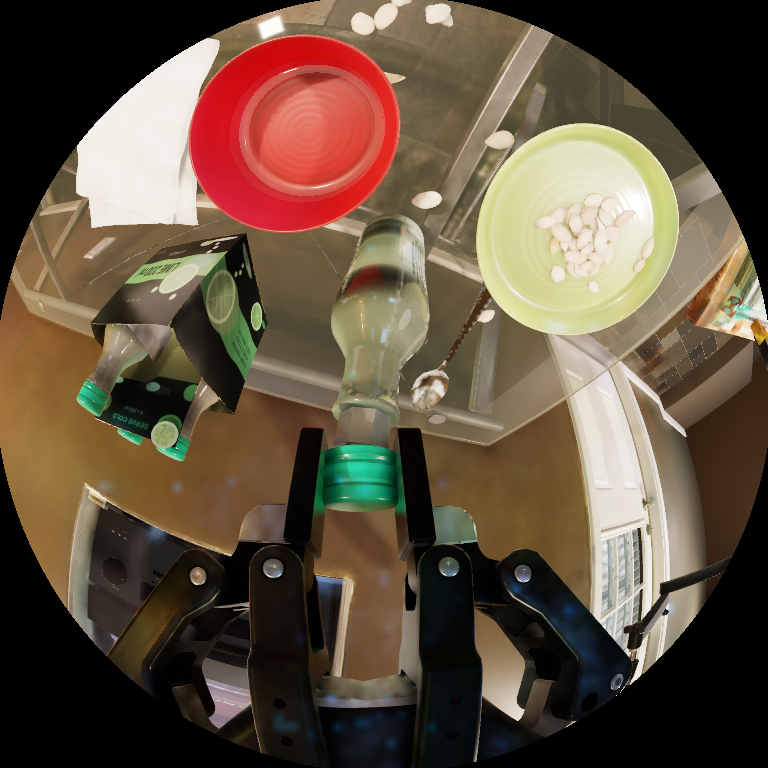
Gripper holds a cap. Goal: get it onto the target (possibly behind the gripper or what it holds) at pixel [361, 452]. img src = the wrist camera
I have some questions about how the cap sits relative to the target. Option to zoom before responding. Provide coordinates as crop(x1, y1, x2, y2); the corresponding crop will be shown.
crop(310, 400, 450, 540)
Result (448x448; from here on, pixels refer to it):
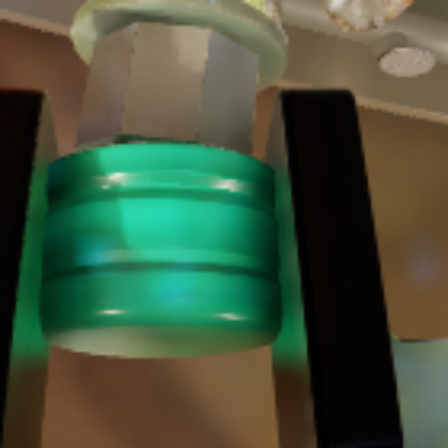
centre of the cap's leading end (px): (159, 185)
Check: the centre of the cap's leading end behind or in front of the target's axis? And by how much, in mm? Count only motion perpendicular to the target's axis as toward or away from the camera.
in front, 5.3 mm
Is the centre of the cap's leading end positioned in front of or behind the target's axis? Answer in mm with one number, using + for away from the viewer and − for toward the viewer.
-5.3
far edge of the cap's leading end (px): (154, 220)
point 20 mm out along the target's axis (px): (140, 345)
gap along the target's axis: 3.7 mm
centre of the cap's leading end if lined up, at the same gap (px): (159, 200)
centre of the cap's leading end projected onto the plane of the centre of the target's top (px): (163, 152)
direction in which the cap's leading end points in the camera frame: [-0.04, -0.82, 0.57]
